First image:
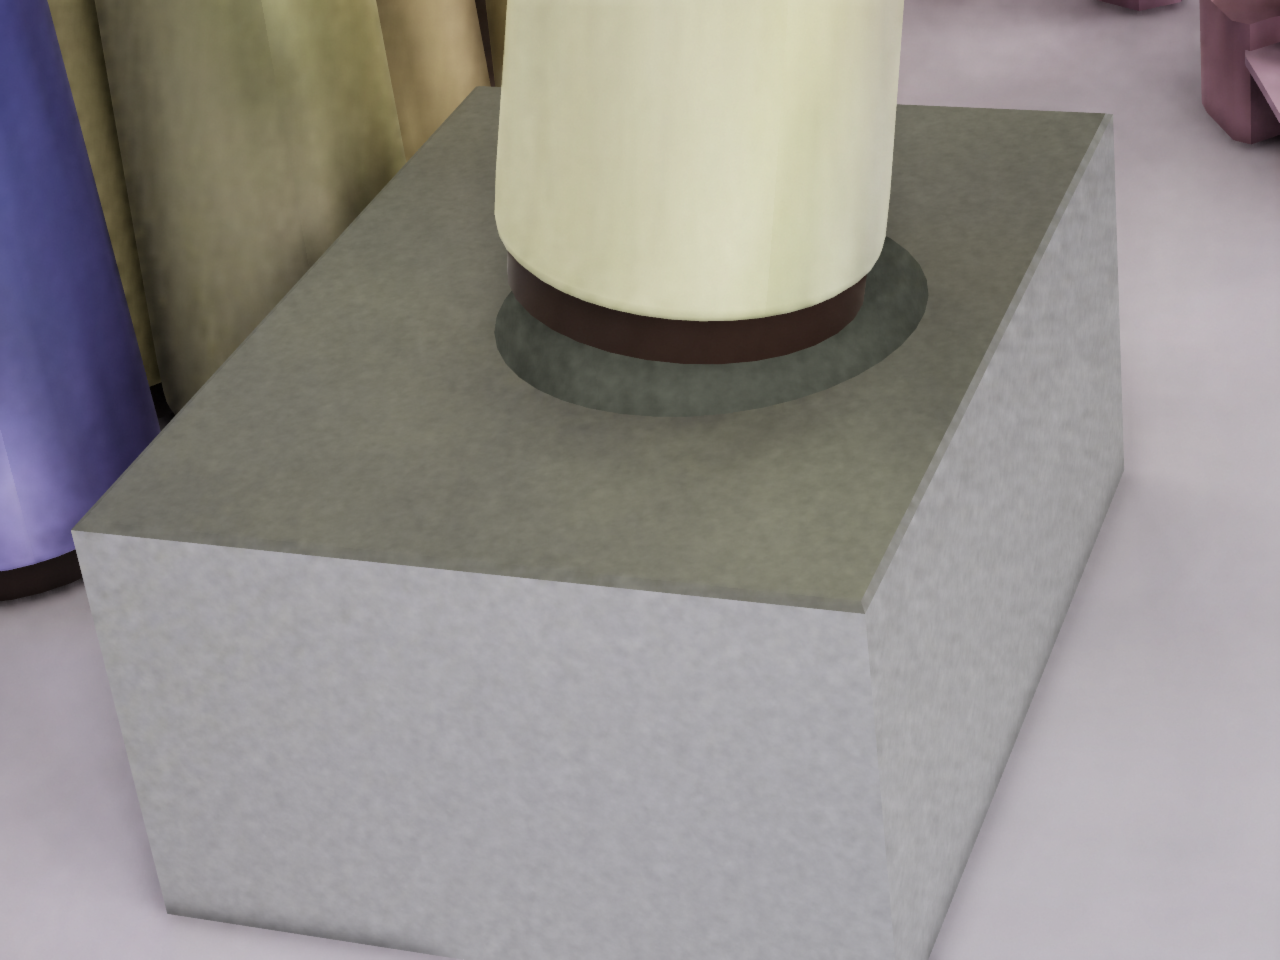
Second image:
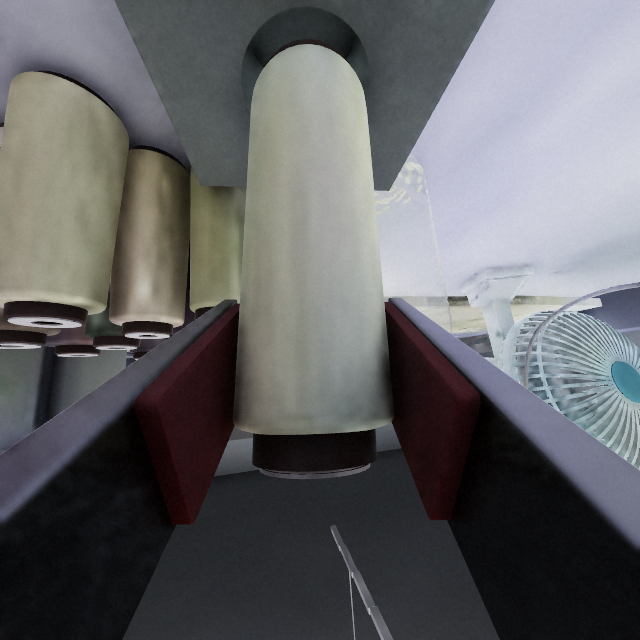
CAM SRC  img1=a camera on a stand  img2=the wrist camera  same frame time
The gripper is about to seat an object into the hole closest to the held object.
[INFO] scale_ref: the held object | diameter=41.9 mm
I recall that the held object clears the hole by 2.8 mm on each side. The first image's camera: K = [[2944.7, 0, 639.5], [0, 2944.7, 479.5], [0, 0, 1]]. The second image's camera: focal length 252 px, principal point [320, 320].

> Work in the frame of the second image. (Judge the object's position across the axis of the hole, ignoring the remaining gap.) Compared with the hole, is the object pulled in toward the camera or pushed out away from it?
Pushed out
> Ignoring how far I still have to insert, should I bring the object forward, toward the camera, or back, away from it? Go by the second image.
I should bring it forward.
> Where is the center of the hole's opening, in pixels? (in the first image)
[710, 306]
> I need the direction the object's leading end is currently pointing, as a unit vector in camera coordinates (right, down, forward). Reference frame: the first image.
[-0.05, 0.85, 0.52]
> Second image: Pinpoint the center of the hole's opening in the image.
[306, 95]
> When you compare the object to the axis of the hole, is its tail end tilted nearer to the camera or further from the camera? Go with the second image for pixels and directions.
nearer
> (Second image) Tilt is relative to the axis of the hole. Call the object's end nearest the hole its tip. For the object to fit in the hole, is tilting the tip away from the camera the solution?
No
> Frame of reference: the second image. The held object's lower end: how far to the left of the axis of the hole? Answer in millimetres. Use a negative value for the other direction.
-1
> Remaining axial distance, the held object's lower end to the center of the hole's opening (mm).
4 mm
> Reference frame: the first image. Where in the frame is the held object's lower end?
[686, 277]
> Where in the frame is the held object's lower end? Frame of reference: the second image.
[309, 109]
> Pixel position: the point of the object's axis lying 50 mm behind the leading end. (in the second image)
[312, 211]
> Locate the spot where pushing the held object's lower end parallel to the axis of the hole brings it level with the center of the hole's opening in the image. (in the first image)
[689, 308]
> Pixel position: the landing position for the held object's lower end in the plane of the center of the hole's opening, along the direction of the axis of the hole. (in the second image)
[308, 101]
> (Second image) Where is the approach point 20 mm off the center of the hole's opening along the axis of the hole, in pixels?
[309, 139]
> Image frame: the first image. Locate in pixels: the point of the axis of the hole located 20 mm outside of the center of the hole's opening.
[691, 139]
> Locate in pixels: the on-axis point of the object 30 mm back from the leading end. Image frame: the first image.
[702, 18]
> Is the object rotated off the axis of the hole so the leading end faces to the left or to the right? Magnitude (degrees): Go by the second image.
right, 2°
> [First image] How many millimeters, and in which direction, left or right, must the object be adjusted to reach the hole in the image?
2 mm, right
